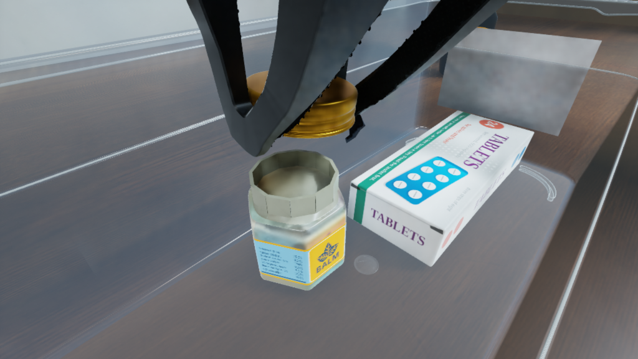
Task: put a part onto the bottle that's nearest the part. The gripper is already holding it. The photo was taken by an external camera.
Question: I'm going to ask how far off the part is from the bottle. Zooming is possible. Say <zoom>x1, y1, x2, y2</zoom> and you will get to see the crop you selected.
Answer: <zoom>230, 60, 400, 230</zoom>
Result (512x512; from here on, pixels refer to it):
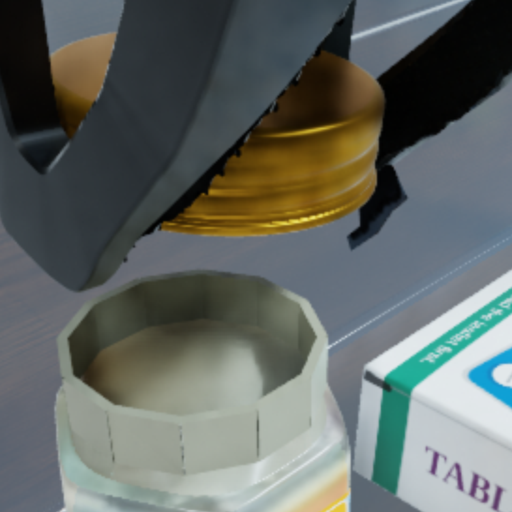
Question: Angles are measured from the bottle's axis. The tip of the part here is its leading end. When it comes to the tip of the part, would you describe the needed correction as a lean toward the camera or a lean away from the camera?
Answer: Away
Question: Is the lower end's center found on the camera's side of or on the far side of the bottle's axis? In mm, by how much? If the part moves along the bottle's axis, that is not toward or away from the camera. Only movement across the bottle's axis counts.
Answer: Far side, 6.0 mm
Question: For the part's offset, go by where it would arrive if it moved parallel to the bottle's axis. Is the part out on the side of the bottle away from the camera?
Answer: Yes
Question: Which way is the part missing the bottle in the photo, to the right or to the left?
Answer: It's missing it to the right.
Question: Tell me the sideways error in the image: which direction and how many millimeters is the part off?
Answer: Right, 3.7 mm
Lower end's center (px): [210, 164]
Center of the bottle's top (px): [192, 337]
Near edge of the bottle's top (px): [195, 422]
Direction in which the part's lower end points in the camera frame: [-0.09, 0.83, 0.54]
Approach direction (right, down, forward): [0.01, 0.81, 0.58]
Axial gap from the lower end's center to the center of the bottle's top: 21.3 mm
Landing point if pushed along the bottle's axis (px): [217, 310]
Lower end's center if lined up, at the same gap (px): [180, 187]
